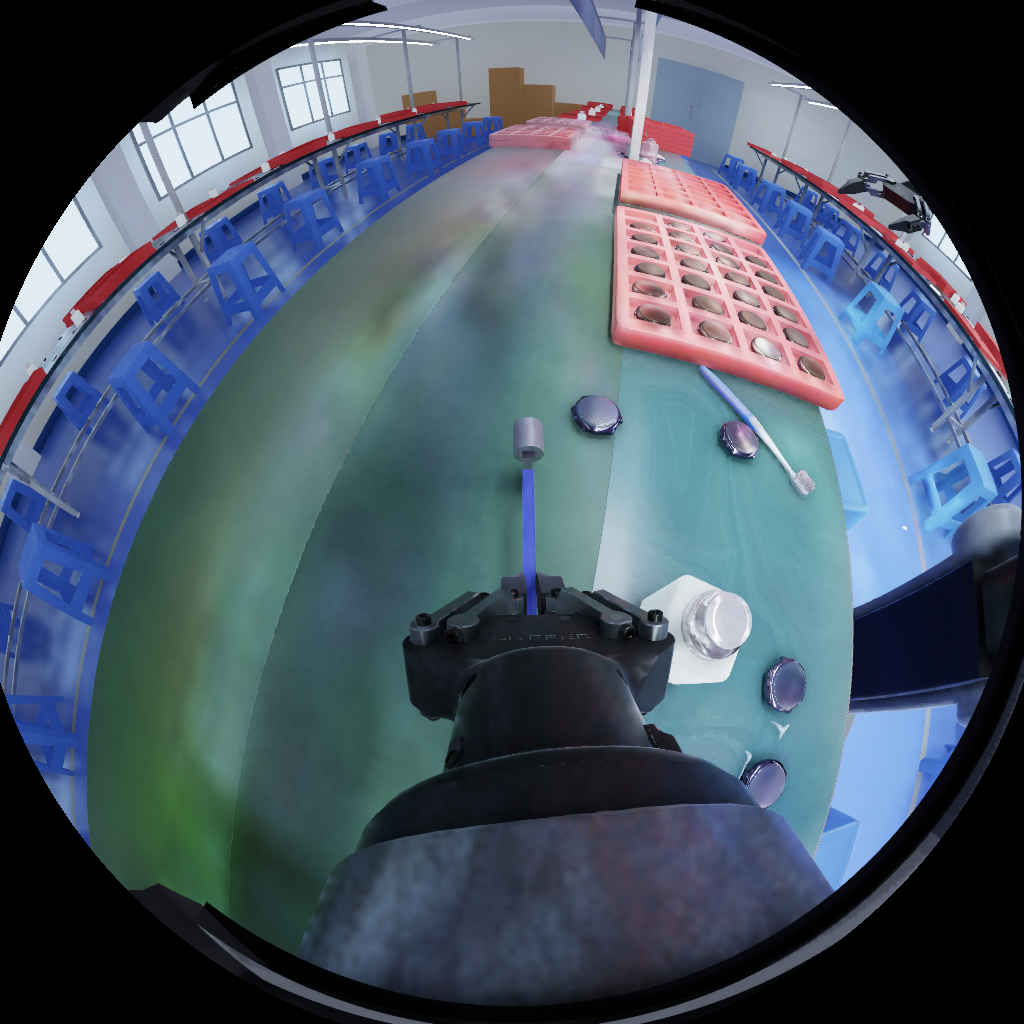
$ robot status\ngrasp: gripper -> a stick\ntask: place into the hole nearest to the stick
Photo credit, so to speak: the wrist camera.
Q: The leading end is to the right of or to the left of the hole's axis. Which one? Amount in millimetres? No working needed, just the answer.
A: left, 1 mm

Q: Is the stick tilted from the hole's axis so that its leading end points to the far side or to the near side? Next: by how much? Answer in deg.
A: 0°

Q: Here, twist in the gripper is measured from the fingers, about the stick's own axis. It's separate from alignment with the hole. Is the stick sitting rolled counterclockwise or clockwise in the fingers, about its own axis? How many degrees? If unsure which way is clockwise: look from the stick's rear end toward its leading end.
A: Hard to tell from this view: probably between 7° clockwise and 30° counterclockwise. I'd look again from closer, or from another side.

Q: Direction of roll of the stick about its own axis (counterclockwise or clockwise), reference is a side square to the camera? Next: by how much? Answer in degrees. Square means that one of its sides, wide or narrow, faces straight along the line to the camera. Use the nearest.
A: Can't tell exactly from this view: somewhere between 2° clockwise and 35° counterclockwise. A closer look or another angle would help.
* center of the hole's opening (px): [528, 454]
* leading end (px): [528, 469]
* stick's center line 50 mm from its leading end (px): [529, 536]
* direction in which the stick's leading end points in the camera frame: [0.00, -0.91, 0.42]
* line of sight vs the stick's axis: 58°
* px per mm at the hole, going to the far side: 0.8
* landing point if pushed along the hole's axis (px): [527, 454]
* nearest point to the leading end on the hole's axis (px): [528, 469]
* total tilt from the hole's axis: 0°
